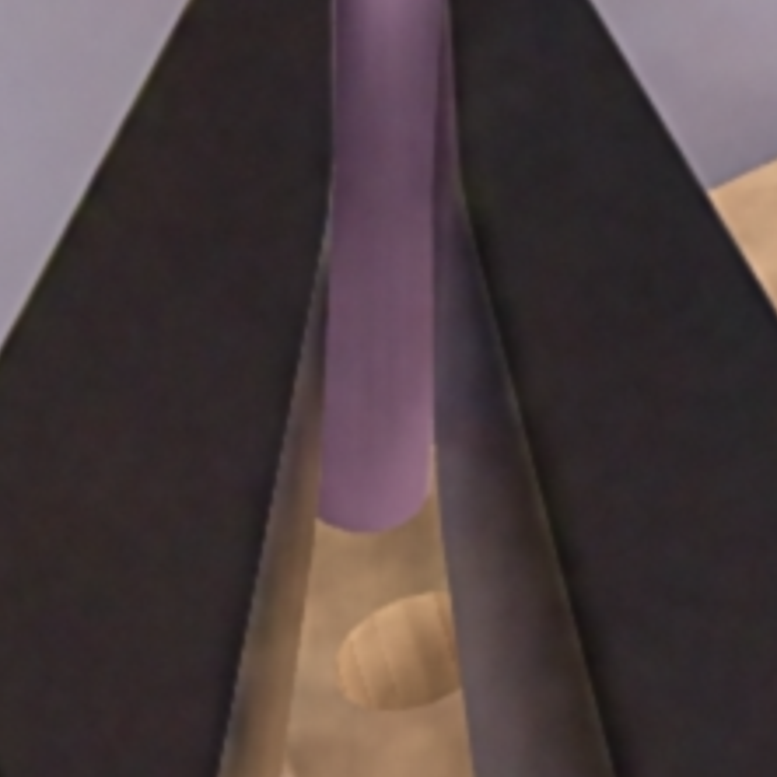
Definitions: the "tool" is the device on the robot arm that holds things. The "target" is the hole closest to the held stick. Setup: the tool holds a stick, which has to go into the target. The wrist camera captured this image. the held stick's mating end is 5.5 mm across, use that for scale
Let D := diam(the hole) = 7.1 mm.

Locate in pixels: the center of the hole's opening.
[415, 650]

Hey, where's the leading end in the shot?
[364, 498]

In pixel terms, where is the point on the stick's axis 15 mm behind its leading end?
[375, 219]

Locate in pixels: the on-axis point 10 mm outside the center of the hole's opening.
[357, 461]

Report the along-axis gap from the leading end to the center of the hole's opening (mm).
8.4

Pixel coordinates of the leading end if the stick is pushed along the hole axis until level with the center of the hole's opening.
[412, 655]

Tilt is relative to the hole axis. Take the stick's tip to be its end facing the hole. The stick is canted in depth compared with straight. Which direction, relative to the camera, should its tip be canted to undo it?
Toward the camera

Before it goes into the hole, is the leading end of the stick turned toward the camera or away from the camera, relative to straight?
away

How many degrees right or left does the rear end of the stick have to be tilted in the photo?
14° left.

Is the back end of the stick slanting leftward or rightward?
It slants rightward.

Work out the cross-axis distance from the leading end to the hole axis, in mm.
0.3
